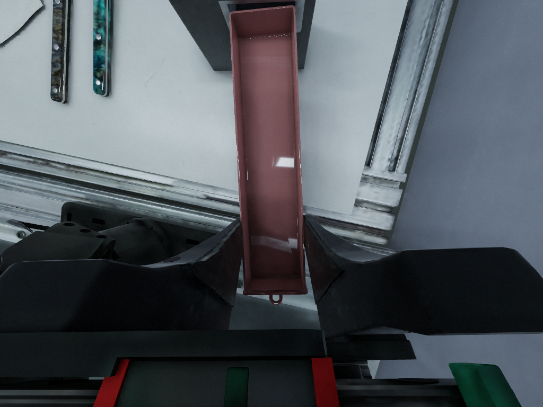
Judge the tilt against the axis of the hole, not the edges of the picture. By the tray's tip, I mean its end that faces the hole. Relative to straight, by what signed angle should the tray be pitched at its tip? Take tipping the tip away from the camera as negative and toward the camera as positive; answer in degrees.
+4.1°
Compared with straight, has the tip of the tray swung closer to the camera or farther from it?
farther
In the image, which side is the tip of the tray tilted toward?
Left
